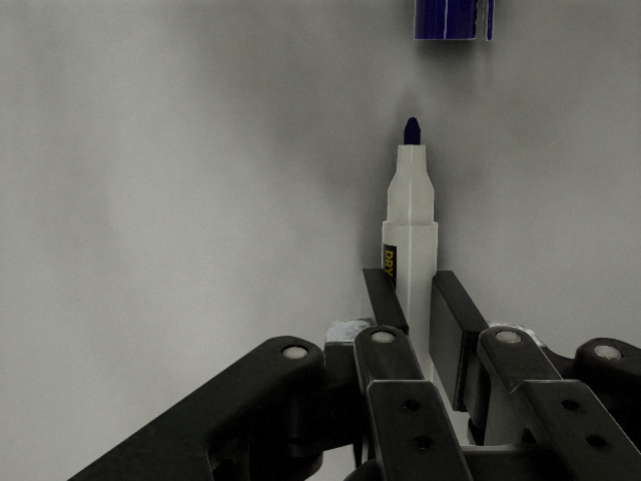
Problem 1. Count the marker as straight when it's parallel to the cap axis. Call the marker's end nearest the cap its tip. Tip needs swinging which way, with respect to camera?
Toward the camera.

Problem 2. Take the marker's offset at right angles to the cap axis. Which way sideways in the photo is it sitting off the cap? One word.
left
